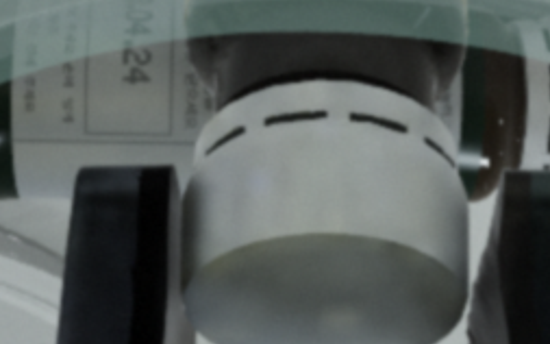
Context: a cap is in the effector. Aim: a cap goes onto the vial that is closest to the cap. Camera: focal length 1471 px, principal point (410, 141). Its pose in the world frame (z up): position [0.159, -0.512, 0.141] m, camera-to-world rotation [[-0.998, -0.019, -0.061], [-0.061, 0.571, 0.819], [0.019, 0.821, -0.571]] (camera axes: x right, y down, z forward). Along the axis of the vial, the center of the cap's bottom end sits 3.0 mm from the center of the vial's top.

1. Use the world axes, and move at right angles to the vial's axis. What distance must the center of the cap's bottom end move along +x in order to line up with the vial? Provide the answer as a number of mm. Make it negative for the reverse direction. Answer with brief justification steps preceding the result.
Move right ≈ -0.2 mm, along [-1.00, 0.00, 0.00]
Move to the far side ≈ 1.6 mm, along [0.00, 1.00, 0.00]
x: -0.2 × -1.0 + 1.6 × 0.0 = 0.2 mm
Answer: 0.2
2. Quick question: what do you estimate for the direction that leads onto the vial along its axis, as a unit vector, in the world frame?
[0.00, 0.00, -1.00]
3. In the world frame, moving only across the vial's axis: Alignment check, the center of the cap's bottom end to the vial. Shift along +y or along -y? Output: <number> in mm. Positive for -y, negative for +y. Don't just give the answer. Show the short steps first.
Move right ≈ -0.2 mm, along [-1.00, 0.00, 0.00]
Move to the far side ≈ 1.6 mm, along [0.00, 1.00, 0.00]
y: -0.2 × 0.0 + 1.6 × 1.0 = 1.6 mm
Answer: -1.6
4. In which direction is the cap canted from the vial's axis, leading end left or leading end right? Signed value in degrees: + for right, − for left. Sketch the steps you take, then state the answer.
Leading end at (326, 158)
10 mm back along its center line: (325, 268)
If it were straight, that would be at (324, 268)
The difference has a component of 1.1 px right
At about 13.31 px/mm, that's 1.1 / 13.31 = 0.1 mm
Its back end leans asin(0.1 / 10) = 1° that way, so its leading end points left
Answer: -1
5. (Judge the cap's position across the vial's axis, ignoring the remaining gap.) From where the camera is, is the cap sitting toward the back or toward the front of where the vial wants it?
front
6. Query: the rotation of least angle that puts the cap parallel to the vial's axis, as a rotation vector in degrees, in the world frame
[0, 0, 0]
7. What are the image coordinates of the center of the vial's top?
(324, 139)
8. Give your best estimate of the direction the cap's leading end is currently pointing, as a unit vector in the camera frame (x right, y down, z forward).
[-0.03, -0.82, 0.58]
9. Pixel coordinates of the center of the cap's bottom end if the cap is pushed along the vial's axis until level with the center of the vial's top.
(326, 127)
